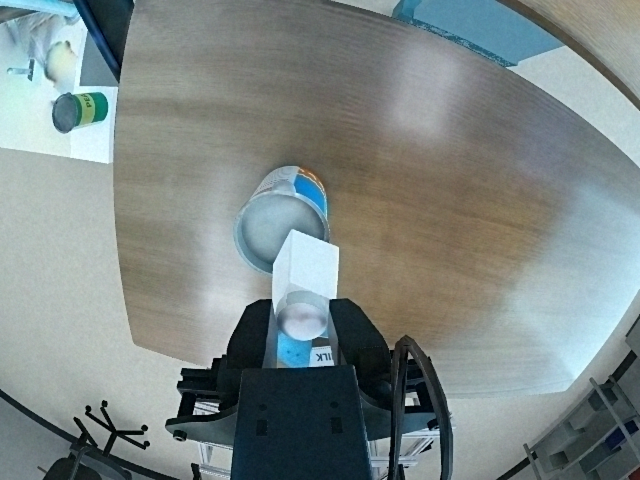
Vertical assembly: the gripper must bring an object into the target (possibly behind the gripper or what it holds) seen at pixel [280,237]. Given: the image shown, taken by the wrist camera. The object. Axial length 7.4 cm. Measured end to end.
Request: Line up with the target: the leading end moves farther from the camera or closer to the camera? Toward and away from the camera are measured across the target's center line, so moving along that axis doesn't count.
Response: Closer

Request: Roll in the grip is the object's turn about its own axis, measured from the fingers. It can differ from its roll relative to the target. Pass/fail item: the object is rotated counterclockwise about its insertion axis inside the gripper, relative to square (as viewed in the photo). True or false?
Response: False

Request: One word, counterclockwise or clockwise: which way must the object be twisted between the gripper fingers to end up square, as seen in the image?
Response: counterclockwise

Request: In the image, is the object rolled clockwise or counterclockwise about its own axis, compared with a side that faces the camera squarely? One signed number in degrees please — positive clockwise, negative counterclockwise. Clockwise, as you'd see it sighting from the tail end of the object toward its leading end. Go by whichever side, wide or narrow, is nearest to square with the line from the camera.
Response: +19.2

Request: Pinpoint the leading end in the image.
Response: (306,256)

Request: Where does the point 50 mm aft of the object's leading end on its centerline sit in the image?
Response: (302,299)

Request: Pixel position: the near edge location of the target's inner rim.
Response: (287,194)

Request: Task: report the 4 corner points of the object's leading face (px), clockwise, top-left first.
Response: (290,226), (341,247), (320,284), (272,265)

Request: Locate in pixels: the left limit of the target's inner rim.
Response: (237,229)

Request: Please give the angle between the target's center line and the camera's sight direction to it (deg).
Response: 26.1 degrees

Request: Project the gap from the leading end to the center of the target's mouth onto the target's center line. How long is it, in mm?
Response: 1.5 mm

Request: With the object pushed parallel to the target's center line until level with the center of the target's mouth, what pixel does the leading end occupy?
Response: (306,255)

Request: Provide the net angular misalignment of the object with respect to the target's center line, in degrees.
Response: 0.6 degrees

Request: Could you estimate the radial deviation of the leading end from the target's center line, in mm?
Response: 22.3 mm
